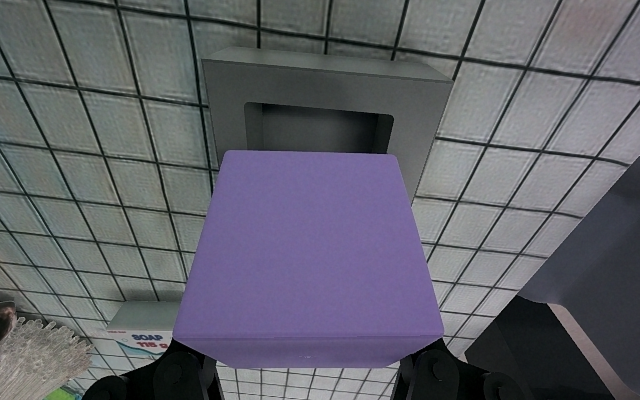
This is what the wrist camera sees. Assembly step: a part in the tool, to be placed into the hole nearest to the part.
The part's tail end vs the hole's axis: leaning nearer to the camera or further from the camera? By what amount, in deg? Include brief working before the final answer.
If it were straight, the part would be seen about 36° from end-on
It's seen about 53° from end-on
Its tail end leans 53 - 36 = 17° further from the camera, so its leading end points nearer to the camera
=> Further, 17 deg
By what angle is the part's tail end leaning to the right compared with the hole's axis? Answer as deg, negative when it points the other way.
4
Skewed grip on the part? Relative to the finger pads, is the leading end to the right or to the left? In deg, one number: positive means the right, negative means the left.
0
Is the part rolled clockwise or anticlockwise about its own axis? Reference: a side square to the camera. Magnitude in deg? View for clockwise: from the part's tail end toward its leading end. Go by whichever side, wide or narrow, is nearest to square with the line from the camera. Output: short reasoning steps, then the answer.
Across its leading end, its midline runs from [240, 200] to [381, 203]
Square to the camera, that would run from [240, 201] to [381, 202]
So it's rolled about 1° clockwise
=> Clockwise, 1 deg
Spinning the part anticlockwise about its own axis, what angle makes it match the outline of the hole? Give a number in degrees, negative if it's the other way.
-2
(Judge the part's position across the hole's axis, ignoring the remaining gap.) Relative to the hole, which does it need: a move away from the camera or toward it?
toward
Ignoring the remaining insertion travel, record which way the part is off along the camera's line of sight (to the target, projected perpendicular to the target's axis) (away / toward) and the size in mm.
Away, 5.8 mm
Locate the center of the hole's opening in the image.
[315, 173]
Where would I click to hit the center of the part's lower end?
[311, 202]
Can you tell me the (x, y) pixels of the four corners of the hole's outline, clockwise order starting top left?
[243, 101], [396, 114], [369, 227], [253, 217]
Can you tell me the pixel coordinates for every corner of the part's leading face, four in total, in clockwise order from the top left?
[223, 147], [399, 151], [368, 237], [251, 236]
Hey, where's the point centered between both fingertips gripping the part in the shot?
[310, 254]
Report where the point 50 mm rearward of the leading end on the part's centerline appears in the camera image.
[310, 305]
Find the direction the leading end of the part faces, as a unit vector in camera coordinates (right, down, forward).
[-0.01, -0.79, 0.61]
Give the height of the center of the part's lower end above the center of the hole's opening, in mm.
18.2 mm
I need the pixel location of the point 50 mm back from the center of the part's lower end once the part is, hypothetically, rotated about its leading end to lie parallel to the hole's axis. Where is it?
[302, 286]
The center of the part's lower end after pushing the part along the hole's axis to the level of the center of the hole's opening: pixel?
[313, 182]
